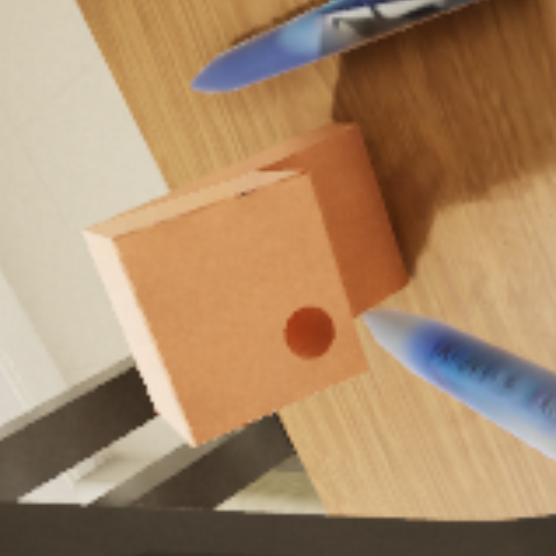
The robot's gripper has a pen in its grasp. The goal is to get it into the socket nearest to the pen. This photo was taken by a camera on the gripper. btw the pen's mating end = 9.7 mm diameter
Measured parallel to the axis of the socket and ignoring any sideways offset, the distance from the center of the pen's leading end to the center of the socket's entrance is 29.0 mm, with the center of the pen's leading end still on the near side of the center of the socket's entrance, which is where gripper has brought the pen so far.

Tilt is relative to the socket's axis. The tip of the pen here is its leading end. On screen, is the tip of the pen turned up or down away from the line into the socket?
up

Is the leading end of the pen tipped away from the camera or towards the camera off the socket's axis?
away

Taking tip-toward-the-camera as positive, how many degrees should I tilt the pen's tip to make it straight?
4 degrees

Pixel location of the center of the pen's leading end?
(367, 315)

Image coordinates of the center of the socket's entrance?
(310, 332)

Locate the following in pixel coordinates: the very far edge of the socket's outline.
(333, 340)

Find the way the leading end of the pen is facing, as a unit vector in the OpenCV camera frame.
[-0.34, -0.29, 0.89]

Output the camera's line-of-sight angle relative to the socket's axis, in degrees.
22

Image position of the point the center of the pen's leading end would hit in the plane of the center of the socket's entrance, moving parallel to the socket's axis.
(314, 299)
